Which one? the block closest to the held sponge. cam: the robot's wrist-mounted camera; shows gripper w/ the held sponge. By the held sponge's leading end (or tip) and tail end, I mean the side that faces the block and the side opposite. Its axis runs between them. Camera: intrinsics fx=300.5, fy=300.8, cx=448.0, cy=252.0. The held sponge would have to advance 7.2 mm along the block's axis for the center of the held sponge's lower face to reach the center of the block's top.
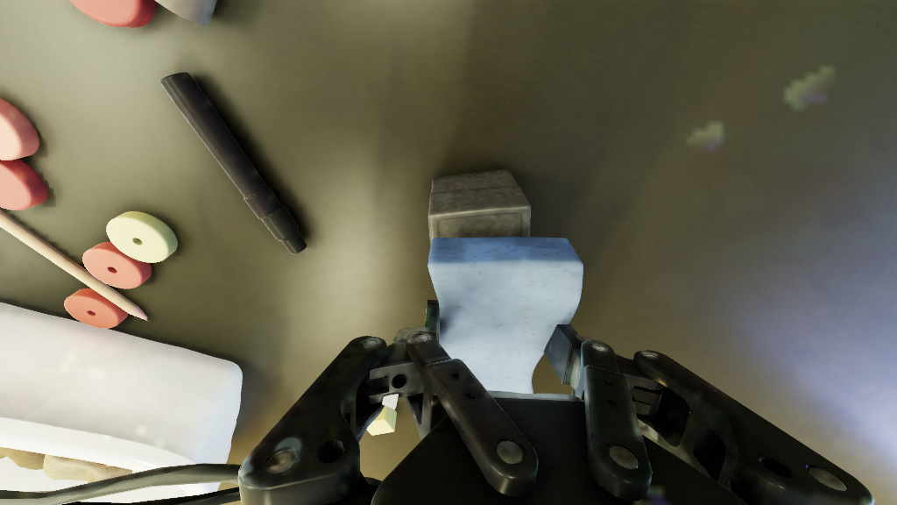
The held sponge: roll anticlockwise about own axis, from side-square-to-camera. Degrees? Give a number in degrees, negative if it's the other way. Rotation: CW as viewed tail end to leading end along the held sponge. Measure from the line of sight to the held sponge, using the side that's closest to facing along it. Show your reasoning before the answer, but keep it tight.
Across its leading end, its midline runs from (429, 310) to (546, 316)
Square to the camera, that would run from (430, 319) to (548, 307)
So it's rolled about 13° clockwise
=> -13
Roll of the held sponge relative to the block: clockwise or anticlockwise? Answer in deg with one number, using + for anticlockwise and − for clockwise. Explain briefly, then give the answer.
Across its leading end, its midline runs from (429, 310) to (546, 316)
Matched to the block, that would run from (430, 317) to (548, 310)
So it's rolled about 9° clockwise
=> -9
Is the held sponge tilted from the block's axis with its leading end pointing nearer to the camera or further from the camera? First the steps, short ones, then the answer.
If it were straight, the held sponge would be seen about 46° from end-on
It's seen about 50° from end-on
Its tail end leans 50 - 46 = 4° further from the camera, so its leading end points nearer to the camera
=> Nearer
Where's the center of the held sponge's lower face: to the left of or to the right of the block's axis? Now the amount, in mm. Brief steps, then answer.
Leading end at (488, 313), block at (482, 305)
Gap along the axis ≈ 7.2 mm
Pushed straight on, it lands at (486, 304)
Its miss has a component of 4.4 px to the right
Scale that way ≈ 1.69 px/mm
Offset = 4.4 / 1.69 = 2.6 mm
=> Right, 2.6 mm
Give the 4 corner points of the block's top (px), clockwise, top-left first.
(425, 213), (532, 204), (521, 367), (449, 372)
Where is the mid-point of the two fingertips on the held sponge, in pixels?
(488, 317)
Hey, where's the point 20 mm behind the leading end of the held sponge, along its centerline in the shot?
(492, 343)
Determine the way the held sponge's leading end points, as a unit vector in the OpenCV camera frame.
[0.00, -0.62, 0.79]
